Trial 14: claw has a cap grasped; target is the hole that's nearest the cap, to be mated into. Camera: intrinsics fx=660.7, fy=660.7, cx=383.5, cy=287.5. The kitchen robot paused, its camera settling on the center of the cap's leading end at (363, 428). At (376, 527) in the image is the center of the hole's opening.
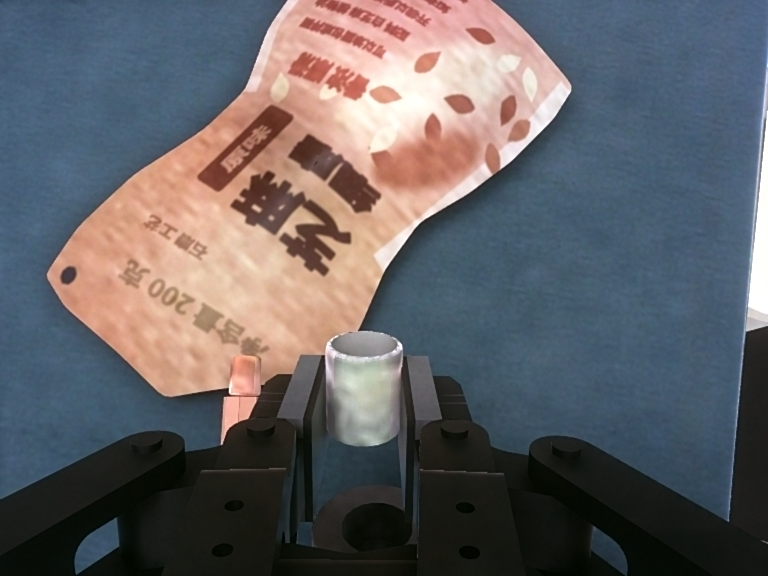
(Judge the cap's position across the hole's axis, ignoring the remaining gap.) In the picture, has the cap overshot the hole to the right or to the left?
It has overshot to the left.
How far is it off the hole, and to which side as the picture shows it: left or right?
3.5 mm to the left
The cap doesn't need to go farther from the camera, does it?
Yes, it does.
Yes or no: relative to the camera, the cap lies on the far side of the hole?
No
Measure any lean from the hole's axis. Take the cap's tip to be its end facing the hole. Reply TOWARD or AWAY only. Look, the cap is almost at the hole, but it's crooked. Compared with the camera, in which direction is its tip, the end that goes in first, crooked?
TOWARD
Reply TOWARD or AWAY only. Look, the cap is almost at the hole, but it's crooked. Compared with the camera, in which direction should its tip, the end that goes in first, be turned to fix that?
AWAY
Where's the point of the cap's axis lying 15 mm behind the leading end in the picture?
(364, 370)
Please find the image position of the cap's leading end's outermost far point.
(363, 411)
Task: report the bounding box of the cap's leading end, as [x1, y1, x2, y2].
[325, 411, 400, 448]
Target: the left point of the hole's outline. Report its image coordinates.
(341, 527)
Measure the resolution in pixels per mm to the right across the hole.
3.9
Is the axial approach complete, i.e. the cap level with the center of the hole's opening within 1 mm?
No
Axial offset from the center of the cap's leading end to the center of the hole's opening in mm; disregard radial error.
31.8 mm
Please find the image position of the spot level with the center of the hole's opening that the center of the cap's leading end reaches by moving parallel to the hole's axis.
(363, 533)
